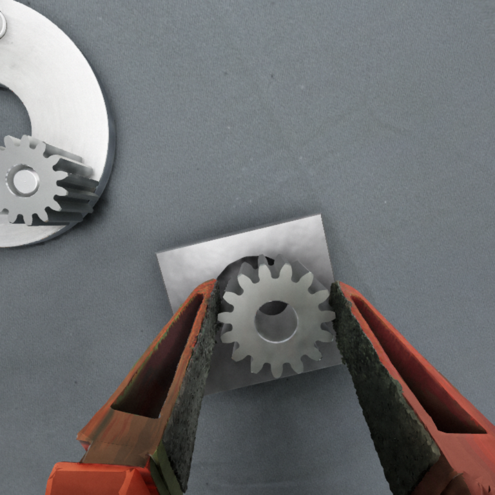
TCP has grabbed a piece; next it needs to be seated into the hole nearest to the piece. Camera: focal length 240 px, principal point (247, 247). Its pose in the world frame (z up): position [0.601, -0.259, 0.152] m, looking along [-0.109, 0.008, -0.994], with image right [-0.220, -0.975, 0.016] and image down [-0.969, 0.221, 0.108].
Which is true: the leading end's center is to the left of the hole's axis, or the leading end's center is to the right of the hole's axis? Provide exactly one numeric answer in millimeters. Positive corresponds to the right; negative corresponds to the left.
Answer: 7.4
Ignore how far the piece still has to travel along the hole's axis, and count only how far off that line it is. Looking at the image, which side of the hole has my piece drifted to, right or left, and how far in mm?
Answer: Right, 7.4 mm
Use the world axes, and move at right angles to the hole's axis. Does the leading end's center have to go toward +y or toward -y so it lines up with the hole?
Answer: +y
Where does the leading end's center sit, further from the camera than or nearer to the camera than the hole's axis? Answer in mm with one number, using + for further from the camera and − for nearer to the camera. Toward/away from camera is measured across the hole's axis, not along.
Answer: -3.4
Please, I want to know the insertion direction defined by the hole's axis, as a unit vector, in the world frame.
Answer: [0.00, 0.00, -1.00]
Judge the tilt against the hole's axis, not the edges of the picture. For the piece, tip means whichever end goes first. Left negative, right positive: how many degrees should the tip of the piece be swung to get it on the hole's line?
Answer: -3°
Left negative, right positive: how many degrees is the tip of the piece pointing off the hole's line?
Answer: 3°
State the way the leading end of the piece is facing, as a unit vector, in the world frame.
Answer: [-0.01, -0.05, -1.00]
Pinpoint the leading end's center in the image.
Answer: (271, 299)
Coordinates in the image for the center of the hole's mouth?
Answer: (255, 299)
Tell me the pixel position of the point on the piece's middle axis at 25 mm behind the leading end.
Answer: (276, 321)
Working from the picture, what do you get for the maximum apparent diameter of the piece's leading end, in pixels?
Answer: 92 px
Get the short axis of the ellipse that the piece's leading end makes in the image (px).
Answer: 89 px
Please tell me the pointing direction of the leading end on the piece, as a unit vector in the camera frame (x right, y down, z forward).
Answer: [0.04, -0.11, 0.99]
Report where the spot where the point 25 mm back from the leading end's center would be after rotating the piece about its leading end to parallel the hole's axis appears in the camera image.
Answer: (279, 321)
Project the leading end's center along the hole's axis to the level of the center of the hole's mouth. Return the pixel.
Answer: (268, 289)
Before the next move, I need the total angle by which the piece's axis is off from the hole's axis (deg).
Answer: 3°
